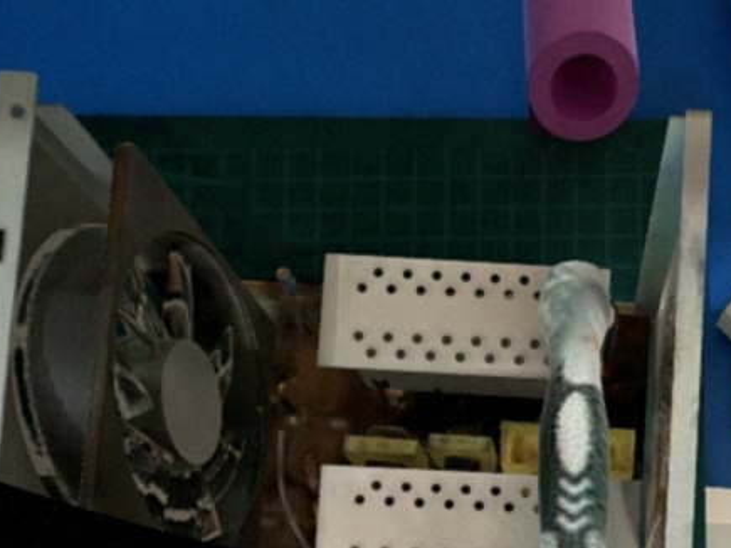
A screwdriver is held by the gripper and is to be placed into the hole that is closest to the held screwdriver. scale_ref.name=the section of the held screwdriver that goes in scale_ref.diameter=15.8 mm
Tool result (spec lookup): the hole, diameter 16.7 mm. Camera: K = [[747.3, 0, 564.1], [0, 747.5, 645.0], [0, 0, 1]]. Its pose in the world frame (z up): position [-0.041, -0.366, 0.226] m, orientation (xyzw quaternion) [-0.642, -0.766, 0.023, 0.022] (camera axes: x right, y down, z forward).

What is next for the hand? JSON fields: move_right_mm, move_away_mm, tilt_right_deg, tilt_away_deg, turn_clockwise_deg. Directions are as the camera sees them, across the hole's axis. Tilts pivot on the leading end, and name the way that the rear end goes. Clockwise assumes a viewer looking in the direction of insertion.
{"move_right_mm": 5.3, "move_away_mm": 0.7, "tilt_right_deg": 4, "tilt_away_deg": -3, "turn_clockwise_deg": 0}

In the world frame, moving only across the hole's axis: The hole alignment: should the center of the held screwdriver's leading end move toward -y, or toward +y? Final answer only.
+y

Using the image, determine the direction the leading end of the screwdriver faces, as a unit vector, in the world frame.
[-0.97, -0.16, -0.15]

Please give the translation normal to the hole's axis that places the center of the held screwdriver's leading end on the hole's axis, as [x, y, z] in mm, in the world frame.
[-1.2, 5.2, -0.2]

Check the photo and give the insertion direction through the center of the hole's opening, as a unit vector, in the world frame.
[-0.95, -0.22, -0.22]
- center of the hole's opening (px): (583, 89)
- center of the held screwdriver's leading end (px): (574, 282)
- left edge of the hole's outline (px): (549, 93)
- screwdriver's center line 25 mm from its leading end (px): (574, 383)
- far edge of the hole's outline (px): (585, 122)
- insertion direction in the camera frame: [-0.05, -0.96, 0.28]
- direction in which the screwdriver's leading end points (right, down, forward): [0.01, -0.98, 0.22]
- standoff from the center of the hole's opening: 0.0573 m
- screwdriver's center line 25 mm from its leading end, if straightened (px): (581, 379)
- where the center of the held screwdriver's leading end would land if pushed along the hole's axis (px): (561, 89)
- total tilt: 5°
